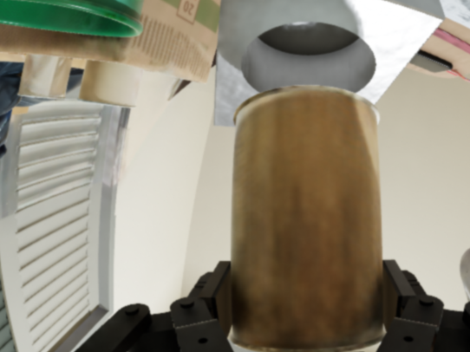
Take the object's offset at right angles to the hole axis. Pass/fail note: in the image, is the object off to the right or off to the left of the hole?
Off to the left
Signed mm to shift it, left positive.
-0.8 mm
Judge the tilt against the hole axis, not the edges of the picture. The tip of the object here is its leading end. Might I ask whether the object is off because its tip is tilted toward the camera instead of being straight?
Yes
